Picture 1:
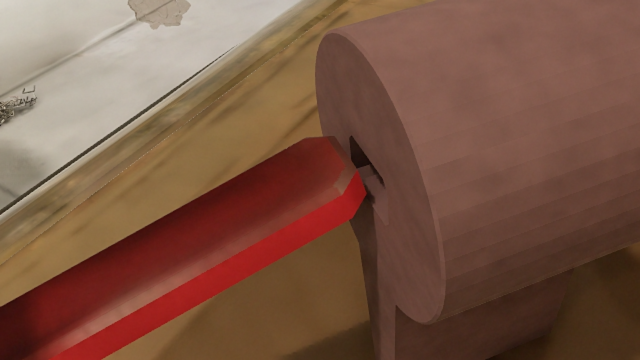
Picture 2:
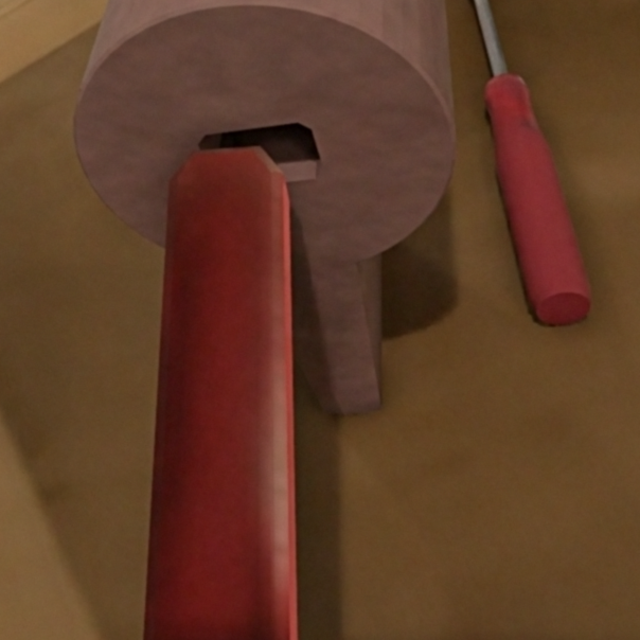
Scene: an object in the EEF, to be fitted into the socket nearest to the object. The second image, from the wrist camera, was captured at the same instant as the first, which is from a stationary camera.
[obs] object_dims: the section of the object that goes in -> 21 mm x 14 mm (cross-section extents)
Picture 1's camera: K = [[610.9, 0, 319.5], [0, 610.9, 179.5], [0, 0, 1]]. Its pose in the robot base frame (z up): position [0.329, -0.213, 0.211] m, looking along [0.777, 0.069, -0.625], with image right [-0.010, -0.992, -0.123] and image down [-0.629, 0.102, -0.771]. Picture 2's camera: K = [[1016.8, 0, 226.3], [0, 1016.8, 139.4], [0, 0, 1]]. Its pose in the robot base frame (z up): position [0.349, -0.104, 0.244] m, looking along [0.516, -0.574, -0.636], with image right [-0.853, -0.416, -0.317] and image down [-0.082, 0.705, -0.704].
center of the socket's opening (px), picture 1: [368, 180]
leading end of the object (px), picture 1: [350, 164]
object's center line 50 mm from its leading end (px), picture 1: [166, 265]
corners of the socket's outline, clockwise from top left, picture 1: [348, 130], [386, 184], [389, 231], [352, 176]
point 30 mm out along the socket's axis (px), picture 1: [247, 220]
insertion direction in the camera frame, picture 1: [0.93, -0.31, 0.20]
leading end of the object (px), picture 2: [230, 162]
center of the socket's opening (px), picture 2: [261, 157]
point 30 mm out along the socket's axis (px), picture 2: [246, 284]
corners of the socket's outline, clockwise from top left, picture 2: [194, 136], [309, 120], [326, 177], [216, 190]
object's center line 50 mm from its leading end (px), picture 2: [223, 429]
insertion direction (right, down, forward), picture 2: [0.11, -0.69, 0.71]
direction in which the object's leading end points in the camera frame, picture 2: [0.03, -0.84, 0.55]
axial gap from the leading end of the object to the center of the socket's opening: 0.0022 m
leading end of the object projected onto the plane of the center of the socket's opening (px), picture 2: [231, 154]
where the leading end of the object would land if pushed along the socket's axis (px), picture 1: [359, 162]
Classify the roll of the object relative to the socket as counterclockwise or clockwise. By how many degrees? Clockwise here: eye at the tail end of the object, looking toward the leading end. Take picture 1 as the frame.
clockwise, 8 deg
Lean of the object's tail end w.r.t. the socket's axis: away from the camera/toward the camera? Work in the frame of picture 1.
away
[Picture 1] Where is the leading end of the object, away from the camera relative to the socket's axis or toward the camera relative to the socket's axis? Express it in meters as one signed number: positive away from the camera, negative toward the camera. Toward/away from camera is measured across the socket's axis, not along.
0.0027
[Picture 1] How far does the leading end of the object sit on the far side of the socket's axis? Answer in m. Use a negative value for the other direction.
0.0027
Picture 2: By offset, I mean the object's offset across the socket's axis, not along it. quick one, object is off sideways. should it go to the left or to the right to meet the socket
to the right
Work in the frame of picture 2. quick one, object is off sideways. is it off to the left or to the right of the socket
to the left
